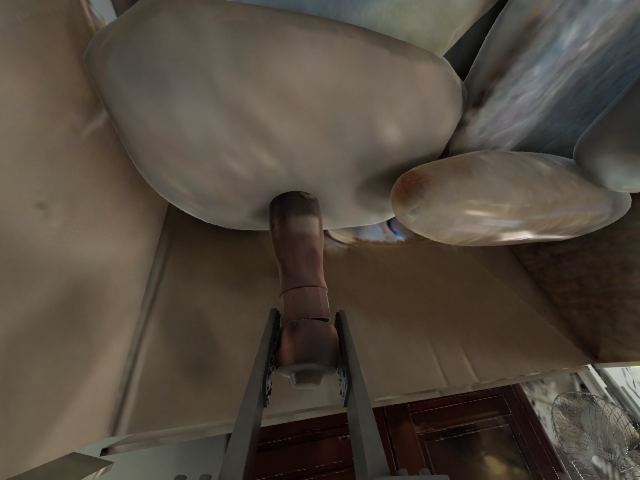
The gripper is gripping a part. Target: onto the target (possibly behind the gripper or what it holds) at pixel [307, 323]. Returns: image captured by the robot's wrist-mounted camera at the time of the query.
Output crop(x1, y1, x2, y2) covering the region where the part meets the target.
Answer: crop(240, 300, 350, 410)
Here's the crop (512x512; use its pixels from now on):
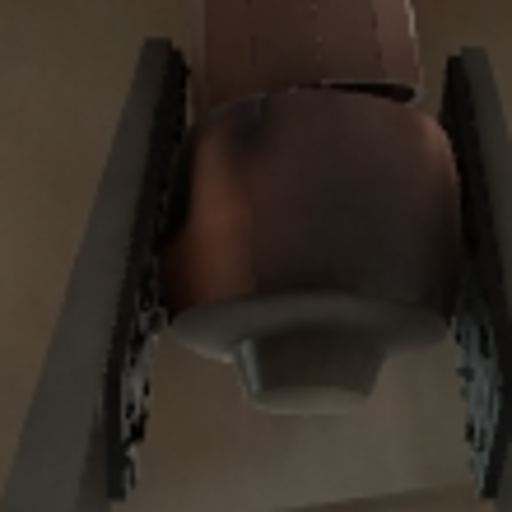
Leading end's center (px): (315, 150)
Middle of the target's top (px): (312, 110)
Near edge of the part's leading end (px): (313, 88)
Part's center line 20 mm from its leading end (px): (310, 305)
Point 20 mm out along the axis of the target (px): (329, 261)
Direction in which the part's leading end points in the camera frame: [-0.01, -0.70, 0.71]
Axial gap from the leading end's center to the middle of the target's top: 6 mm
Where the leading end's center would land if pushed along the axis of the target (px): (310, 107)
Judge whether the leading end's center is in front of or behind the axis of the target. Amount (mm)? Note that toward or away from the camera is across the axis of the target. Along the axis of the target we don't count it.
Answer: Unclear from this view: probably between 11 mm in front and 3 mm behind. A closer look or another angle would help.
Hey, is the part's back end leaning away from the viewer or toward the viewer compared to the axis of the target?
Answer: Toward
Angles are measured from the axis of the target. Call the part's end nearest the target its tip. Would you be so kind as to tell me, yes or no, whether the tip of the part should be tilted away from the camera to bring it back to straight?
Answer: No
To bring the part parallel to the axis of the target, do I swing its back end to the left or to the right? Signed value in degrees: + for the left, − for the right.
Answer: -8
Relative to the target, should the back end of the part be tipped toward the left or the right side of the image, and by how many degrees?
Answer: Toward the right side, 8 degrees
